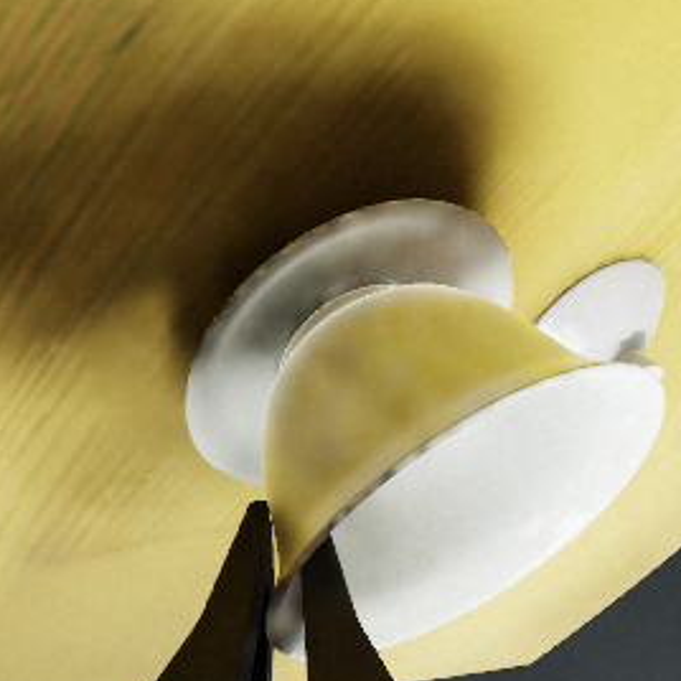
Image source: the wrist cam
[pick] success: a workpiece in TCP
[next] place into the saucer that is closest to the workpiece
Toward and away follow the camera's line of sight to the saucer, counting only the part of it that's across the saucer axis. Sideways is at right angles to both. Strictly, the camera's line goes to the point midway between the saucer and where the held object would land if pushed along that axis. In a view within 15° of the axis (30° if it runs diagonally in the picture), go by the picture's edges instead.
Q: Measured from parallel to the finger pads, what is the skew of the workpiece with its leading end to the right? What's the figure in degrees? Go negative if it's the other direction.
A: -25
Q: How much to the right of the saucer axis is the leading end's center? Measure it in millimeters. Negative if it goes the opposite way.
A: -0.3
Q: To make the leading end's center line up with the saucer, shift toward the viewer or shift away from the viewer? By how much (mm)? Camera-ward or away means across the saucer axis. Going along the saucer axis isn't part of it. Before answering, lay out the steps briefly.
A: Leading end at (353, 348), saucer at (364, 361)
Gap along the axis ≈ 8.0 mm
Pushed straight in, it lands at (336, 325)
Its miss has a component of 44.9 px toward the viewer
Scale that way ≈ 2.57 px/mm
Offset = 44.9 / 2.57 = 17.5 mm
So: 17.5 mm away
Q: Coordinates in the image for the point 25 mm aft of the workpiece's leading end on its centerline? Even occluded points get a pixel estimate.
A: (410, 430)
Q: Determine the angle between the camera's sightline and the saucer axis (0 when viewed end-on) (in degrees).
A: 54
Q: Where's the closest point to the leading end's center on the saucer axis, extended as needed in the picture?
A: (380, 383)
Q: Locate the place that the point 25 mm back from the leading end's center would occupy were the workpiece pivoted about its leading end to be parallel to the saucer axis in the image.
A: (410, 429)
